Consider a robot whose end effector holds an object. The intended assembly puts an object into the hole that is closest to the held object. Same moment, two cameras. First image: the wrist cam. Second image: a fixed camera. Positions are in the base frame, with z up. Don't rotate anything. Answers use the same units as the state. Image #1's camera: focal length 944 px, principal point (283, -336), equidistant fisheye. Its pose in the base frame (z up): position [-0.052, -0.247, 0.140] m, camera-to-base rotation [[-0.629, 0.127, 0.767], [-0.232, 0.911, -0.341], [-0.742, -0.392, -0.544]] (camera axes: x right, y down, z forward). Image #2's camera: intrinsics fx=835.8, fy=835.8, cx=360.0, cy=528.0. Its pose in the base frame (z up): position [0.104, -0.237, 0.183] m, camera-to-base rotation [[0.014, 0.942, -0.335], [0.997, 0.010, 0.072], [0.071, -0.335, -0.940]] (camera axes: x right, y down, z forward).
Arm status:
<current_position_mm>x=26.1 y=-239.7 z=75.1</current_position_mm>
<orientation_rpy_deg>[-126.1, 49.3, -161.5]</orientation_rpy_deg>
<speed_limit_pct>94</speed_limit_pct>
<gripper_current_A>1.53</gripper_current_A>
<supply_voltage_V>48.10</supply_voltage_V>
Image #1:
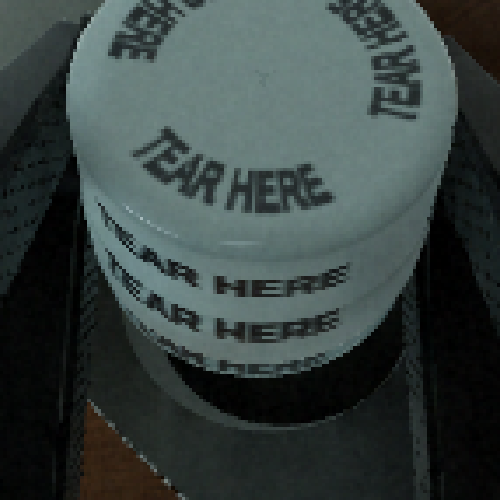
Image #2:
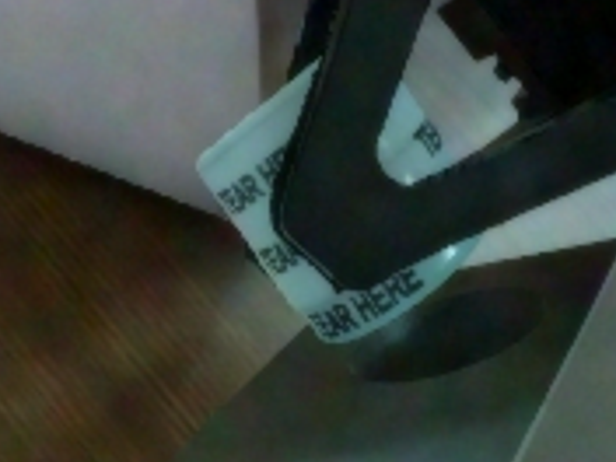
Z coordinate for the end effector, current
75.1
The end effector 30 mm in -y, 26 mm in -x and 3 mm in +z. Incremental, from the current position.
x=-26.0 y=-30.0 z=3.0
